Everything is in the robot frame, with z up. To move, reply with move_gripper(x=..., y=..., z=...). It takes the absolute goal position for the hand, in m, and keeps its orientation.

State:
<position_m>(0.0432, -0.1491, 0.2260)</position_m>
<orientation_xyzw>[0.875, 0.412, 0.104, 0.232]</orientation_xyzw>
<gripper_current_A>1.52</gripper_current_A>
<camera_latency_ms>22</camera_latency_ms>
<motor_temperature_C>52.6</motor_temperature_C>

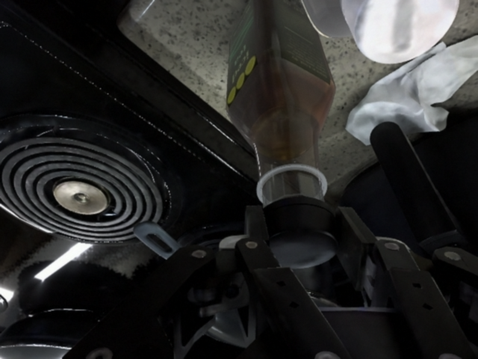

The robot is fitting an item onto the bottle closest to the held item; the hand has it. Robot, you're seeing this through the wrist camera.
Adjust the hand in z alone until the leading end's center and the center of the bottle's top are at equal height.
move_gripper(x=0.0432, y=-0.1491, z=0.2175)
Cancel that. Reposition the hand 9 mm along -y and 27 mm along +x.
move_gripper(x=0.0702, y=-0.1581, z=0.2260)
